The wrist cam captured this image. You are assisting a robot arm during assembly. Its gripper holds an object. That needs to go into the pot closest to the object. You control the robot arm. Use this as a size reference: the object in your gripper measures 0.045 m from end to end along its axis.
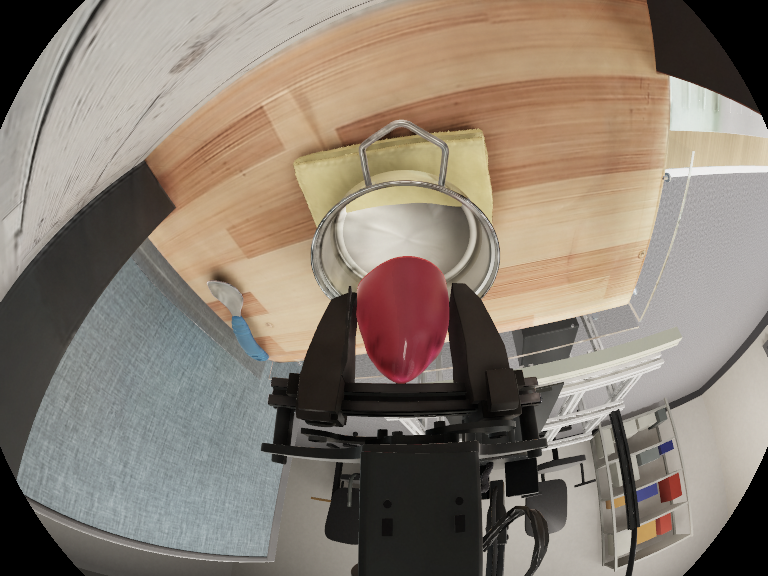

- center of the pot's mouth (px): [404, 270]
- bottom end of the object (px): [403, 288]
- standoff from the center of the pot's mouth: 21 mm
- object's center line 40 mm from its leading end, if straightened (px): [399, 367]
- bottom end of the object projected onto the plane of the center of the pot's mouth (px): [404, 259]
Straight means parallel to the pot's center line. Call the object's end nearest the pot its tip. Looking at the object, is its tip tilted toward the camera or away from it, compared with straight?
toward
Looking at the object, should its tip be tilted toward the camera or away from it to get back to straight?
away
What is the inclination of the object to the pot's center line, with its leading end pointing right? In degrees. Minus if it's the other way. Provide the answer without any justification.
-3
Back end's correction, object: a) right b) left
b
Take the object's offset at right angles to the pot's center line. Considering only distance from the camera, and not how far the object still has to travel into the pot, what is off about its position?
It is too close to the camera
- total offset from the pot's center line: 8 mm
